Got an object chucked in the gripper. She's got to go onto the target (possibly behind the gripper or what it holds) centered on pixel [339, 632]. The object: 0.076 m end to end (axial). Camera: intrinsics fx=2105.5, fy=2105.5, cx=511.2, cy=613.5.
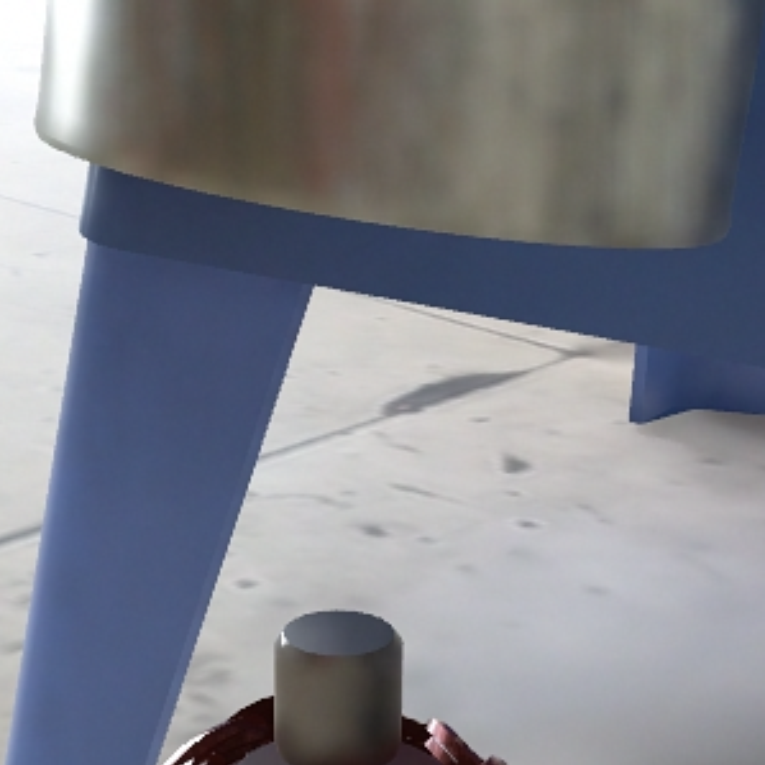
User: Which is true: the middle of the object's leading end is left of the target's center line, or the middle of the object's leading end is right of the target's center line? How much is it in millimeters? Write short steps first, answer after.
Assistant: Leading end at (386, 178), target at (339, 632)
Gap along the axis ≈ 39.2 mm
Pushed straight on, it lands at (380, 599)
Its miss has a component of 40.7 px right
Scale that way ≈ 10.99 px/mm
Offset = 40.7 / 10.99 = 3.7 mm
Answer: right, 3.7 mm
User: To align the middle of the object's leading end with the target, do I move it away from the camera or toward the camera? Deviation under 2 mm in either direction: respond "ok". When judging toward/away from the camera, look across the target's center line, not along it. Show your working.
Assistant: Leading end at (386, 178), target at (339, 632)
Gap along the axis ≈ 39.2 mm
Pushed straight on, it lands at (380, 599)
Its miss has a component of 33.1 px away from the camera
Scale that way ≈ 4.43 px/mm
Offset = 33.1 / 4.43 = 7.5 mm
Answer: toward
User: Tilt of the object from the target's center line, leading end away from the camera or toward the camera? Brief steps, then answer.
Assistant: If it were straight, the object would be seen about 78° from end-on
It's seen about 84° from end-on
Its tail end leans 84 - 78 = 6° away from the camera, so its leading end points toward the camera
Answer: toward
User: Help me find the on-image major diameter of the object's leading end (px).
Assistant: 703 px
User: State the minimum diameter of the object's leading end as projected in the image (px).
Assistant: 80 px
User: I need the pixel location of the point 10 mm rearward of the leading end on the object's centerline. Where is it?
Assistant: (402, 59)
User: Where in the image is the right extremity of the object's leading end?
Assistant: (724, 228)
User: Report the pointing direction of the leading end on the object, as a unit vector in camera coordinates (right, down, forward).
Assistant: [-0.15, 0.94, 0.30]
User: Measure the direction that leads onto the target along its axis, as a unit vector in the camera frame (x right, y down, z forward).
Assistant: [-0.04, 0.91, 0.40]
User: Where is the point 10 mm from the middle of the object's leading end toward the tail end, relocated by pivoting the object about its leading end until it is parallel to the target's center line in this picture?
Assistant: (388, 59)
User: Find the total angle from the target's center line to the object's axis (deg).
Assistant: 9°
